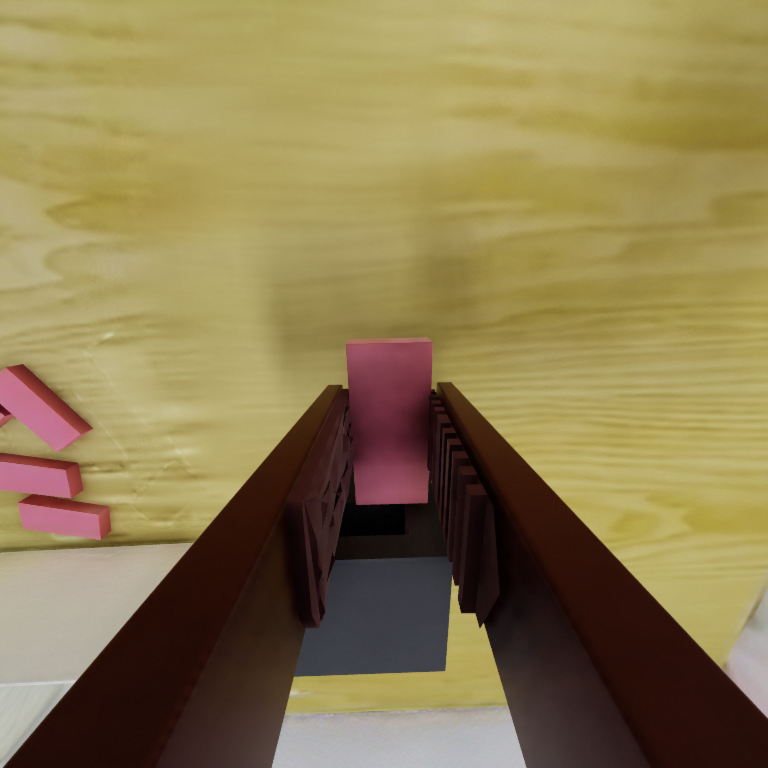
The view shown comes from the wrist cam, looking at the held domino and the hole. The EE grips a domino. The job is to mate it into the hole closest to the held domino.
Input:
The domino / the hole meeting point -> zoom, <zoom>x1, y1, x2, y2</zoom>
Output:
<zoom>230, 320, 580, 670</zoom>
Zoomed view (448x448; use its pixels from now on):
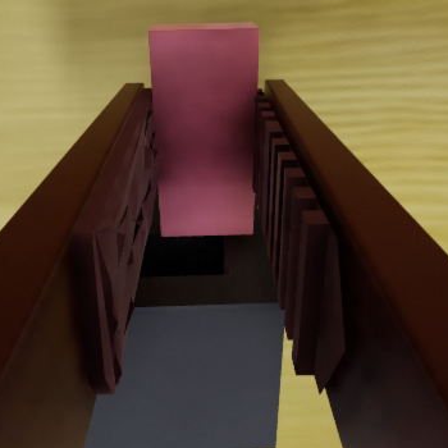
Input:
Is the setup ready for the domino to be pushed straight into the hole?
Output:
Not yet. Move the domino 8.5 mm to the left and 5.8 mm toward the viewer. Then guide it straight in.
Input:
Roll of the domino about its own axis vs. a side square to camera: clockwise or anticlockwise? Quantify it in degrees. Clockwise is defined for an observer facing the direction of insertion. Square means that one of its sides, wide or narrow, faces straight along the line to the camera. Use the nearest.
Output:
anticlockwise, 2°
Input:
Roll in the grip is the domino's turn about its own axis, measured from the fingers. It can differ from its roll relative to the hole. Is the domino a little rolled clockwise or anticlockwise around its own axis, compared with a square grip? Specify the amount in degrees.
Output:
anticlockwise, 1°
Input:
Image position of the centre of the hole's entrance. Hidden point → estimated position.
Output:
(168, 253)
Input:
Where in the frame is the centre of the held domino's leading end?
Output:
(206, 224)
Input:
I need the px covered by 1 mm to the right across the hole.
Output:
4.7
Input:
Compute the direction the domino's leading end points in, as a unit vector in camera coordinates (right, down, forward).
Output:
[0.02, 0.95, 0.31]
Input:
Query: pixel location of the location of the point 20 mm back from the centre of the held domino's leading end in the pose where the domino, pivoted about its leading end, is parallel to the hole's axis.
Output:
(205, 145)
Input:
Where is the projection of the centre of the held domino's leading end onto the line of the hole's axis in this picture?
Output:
(168, 245)
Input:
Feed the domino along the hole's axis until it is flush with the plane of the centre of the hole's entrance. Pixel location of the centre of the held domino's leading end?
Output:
(206, 232)
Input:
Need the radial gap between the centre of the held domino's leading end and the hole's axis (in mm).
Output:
10.3 mm
